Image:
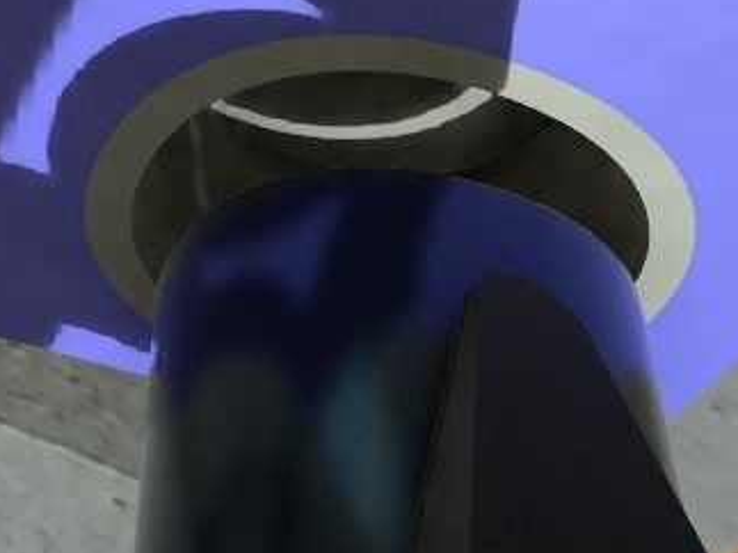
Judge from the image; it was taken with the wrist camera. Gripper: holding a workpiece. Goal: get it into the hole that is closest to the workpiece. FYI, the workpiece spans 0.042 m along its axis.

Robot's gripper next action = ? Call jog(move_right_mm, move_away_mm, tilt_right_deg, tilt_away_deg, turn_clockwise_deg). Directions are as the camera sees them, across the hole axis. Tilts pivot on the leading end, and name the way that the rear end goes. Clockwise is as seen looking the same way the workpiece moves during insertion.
jog(-0.3, -1.7, 0, 1, 0)
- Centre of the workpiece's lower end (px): (399, 318)
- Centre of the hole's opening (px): (390, 245)
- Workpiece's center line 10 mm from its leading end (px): (405, 429)
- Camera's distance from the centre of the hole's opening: 10.4 cm
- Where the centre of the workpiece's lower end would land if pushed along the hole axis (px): (395, 260)
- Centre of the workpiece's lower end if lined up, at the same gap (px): (394, 304)
